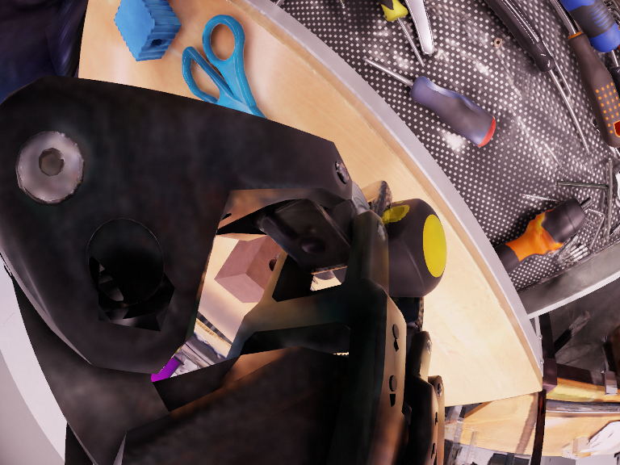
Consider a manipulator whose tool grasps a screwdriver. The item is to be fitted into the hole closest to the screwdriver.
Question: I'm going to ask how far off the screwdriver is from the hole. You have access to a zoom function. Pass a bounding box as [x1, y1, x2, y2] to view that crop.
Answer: [220, 210, 320, 310]
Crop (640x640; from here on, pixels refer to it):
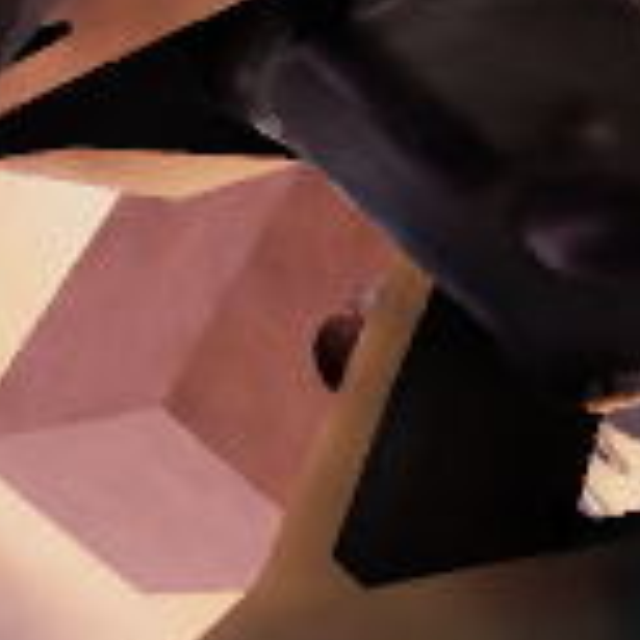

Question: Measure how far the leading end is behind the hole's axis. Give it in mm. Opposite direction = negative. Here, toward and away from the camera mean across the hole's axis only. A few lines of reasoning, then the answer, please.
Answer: Leading end at [358, 302], hole at [347, 356]
Gap along the axis ≈ 2.7 mm
Pushed straight in, it lands at [340, 307]
Its miss has a component of 4.0 px away from the viewer
Scale that way ≈ 8.2 px/mm
Offset = 4.0 / 8.2 = 0.5 mm
So: +0.5
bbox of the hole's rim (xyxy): [313, 314, 379, 398]
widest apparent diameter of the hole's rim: 86 px
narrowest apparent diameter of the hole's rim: 65 px
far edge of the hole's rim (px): [378, 349]
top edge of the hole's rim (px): [337, 314]
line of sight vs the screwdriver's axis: 34 degrees
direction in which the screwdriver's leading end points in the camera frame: [-0.65, 0.10, 0.75]
